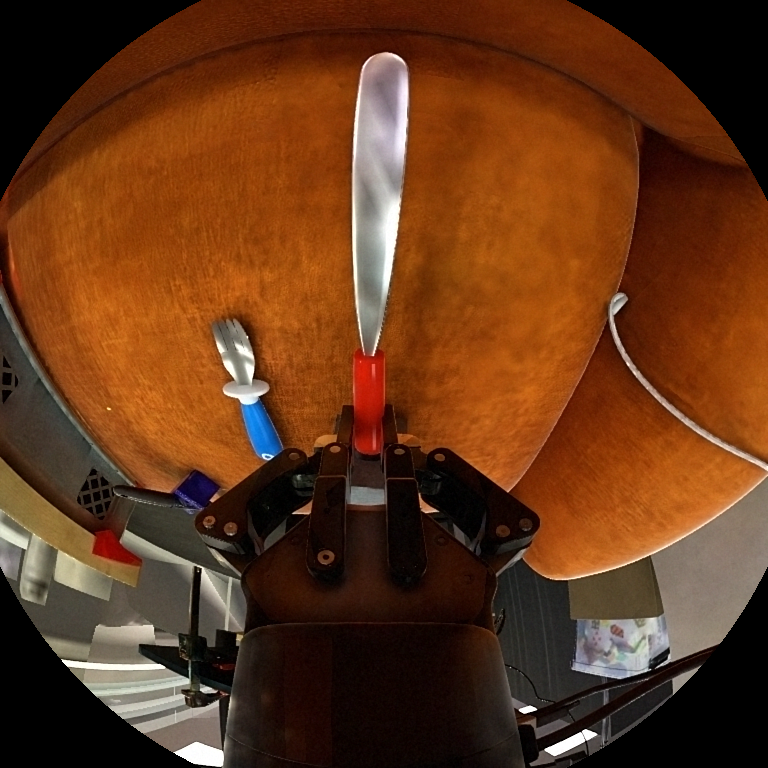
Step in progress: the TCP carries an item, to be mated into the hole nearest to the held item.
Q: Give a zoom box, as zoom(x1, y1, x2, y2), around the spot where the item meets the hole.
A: zoom(300, 390, 410, 500)
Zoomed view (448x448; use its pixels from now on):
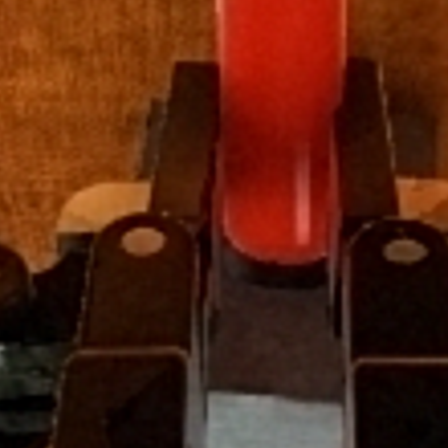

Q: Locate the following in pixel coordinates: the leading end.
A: (282, 249)

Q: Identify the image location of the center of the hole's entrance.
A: (283, 257)

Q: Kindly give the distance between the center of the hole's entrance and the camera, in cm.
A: 19.5 cm

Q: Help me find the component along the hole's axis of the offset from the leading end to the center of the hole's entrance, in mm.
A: 2.3

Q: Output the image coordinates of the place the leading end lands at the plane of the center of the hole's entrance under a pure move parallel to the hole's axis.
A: (282, 256)

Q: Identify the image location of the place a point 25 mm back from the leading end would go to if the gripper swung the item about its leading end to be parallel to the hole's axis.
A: (280, 160)

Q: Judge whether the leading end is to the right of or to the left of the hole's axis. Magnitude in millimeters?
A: 0.1 mm left

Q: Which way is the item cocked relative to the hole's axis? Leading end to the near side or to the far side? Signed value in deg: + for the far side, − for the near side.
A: -2

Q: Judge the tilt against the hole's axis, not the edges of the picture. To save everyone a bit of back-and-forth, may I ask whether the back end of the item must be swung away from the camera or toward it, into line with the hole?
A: Toward

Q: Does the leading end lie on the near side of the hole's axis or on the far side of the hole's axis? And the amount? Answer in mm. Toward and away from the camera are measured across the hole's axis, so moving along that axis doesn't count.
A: 0.2 mm to the far side

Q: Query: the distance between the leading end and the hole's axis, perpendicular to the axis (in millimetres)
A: 0.3
